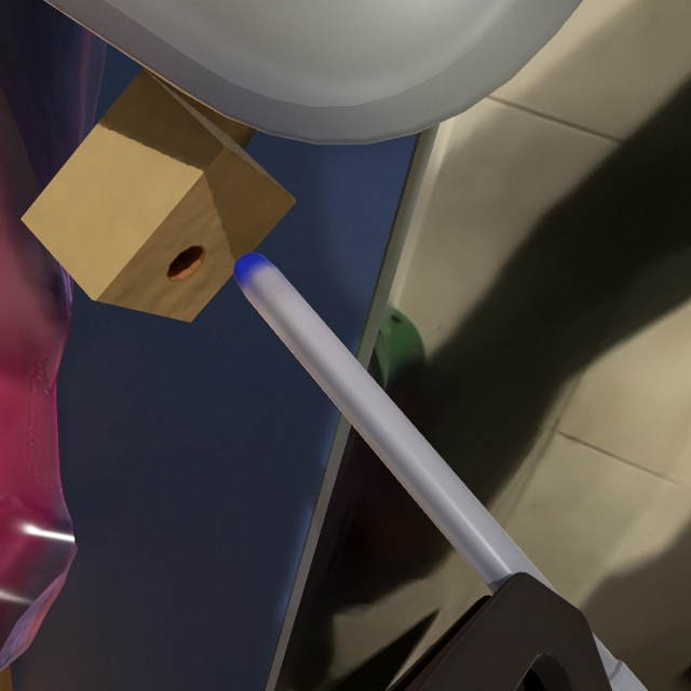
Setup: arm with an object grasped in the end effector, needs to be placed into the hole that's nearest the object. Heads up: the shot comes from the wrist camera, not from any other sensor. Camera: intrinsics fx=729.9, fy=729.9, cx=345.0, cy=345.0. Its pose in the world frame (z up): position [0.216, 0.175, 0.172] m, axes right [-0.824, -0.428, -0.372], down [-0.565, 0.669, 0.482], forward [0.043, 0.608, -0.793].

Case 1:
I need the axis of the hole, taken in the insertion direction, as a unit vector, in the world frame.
[0.96, 0.00, -0.29]
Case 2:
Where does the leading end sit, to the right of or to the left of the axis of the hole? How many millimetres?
8.9 mm right
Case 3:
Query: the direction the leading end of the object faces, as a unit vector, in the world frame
[0.94, -0.05, -0.33]
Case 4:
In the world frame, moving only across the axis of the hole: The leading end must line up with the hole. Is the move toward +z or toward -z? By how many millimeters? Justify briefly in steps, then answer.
Move to the right ≈ -8.9 mm, along [-0.19, -0.74, -0.64]
Move away from the viewer ≈ -0.1 mm, along [-0.21, 0.67, -0.71]
z: -8.9 × -0.64 + -0.1 × -0.71 = 5.8 mm
Answer: 5.8 mm +z
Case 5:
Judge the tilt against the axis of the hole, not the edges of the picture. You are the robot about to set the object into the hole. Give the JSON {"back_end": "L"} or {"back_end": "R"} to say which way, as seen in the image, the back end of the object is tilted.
{"back_end": "L"}
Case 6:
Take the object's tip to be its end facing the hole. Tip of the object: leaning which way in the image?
Right
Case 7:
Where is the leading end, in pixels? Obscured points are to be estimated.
(244, 262)
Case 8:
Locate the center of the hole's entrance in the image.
(186, 263)
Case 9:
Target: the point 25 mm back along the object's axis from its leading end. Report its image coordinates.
(317, 349)
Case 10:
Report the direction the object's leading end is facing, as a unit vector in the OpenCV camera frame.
[-0.63, -0.73, 0.27]
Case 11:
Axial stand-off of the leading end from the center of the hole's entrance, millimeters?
9.0 mm
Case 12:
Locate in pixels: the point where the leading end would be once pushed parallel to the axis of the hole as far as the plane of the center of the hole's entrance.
(217, 234)
